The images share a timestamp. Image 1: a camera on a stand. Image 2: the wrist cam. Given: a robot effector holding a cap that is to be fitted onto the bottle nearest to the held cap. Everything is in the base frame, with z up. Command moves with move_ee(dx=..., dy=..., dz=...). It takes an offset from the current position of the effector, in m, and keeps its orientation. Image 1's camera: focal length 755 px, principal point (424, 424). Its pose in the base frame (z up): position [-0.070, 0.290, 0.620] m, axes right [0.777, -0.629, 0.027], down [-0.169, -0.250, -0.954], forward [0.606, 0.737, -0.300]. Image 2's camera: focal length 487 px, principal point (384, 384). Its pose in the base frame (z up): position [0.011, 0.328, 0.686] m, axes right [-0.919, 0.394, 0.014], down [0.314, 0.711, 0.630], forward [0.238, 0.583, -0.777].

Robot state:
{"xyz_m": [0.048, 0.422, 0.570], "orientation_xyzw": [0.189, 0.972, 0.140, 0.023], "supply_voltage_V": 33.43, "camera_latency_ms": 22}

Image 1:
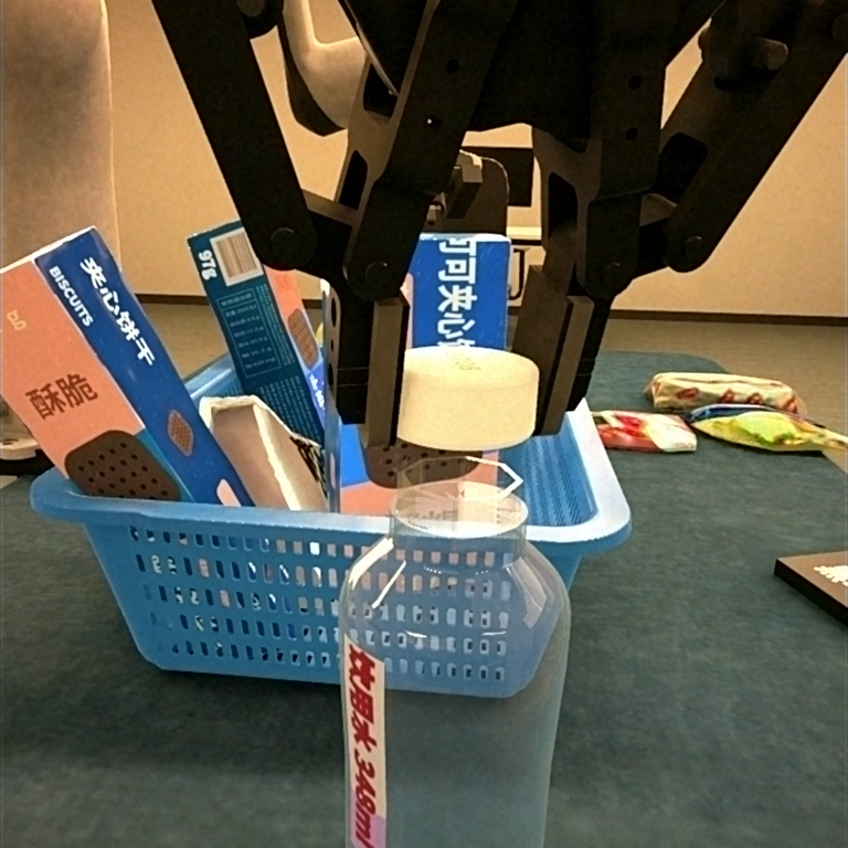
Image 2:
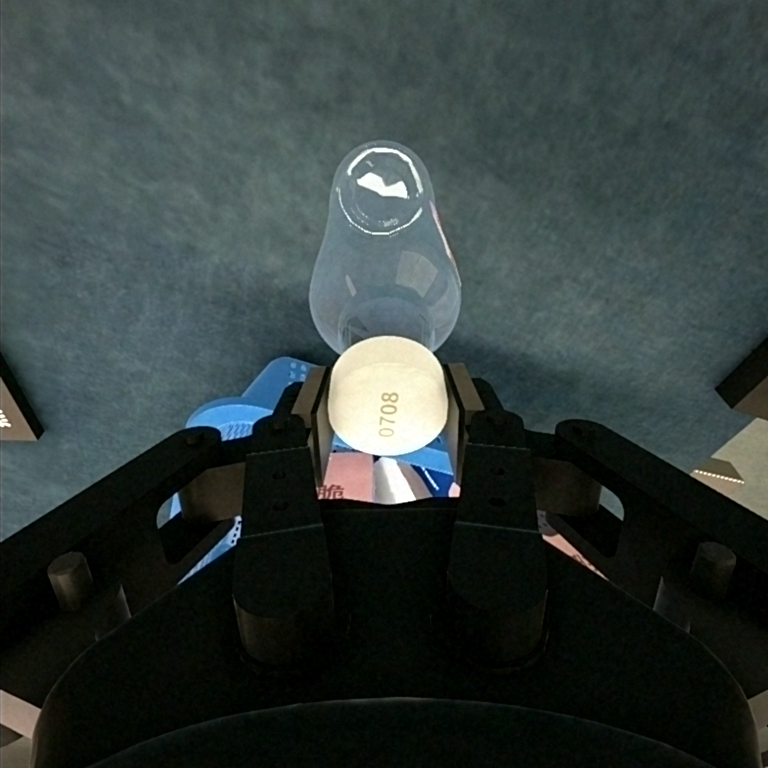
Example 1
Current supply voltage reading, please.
33.43 V

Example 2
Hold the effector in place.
move_ee(dx=0.000, dy=0.000, dz=0.000)
